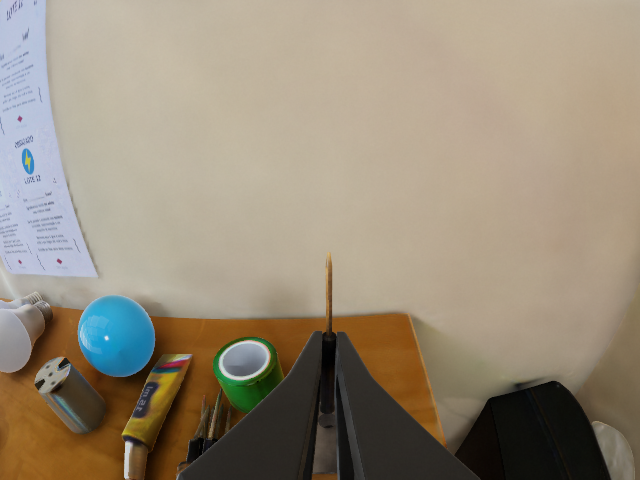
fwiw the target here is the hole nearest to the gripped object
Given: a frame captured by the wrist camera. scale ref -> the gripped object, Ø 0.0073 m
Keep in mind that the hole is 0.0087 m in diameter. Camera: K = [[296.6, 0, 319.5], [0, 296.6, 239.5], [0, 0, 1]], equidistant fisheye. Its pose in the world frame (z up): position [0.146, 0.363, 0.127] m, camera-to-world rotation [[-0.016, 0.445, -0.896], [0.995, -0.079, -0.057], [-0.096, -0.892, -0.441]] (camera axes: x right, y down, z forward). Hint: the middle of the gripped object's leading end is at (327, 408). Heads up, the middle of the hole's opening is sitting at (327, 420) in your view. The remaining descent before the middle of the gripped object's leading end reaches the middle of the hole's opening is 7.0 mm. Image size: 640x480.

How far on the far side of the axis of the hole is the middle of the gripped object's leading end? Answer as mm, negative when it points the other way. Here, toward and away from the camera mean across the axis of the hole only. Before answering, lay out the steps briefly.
Lower end at (327, 408), hole at (327, 420)
Gap along the axis ≈ 7.0 mm
Pushed straight in, it lands at (328, 415)
Its miss has a component of 4.3 px to the far side
Scale that way ≈ 1.73 px/mm
Offset = 4.3 / 1.73 = 2.5 mm
Answer: 2.5
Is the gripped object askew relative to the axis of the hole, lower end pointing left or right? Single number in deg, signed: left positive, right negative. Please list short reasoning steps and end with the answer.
Lower end at (327, 408)
50 mm back along its center line: (328, 327)
If it were straight, that would be at (315, 335)
The difference has a component of 14.3 px right
At about 2.85 px/mm, that's 14.3 / 2.85 = 5.0 mm
Its back end leans asin(5.0 / 50) = 6° that way, so its lower end points left
Answer: 6
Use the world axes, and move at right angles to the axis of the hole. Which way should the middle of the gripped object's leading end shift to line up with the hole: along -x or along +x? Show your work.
Move right ≈ -0.8 mm, along [-0.14, 0.99, 0.00]
Move to the far side ≈ -2.5 mm, along [-0.99, -0.14, 0.00]
x: -0.8 × -0.14 + -2.5 × -0.99 = 2.6 mm
Answer: +x
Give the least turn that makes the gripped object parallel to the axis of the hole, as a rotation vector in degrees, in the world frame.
[5, 4, 0]
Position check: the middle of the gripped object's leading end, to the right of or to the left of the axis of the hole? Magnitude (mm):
right, 0.8 mm
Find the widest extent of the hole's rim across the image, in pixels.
19 px
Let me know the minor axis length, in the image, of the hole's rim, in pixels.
15 px
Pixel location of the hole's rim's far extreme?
(326, 412)
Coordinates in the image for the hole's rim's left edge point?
(318, 421)
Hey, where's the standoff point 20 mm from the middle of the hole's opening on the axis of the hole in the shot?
(323, 398)
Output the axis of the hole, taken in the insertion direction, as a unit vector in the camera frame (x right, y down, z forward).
[0.10, 0.89, 0.44]
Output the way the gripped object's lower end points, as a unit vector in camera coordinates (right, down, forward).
[0.00, 0.93, 0.37]
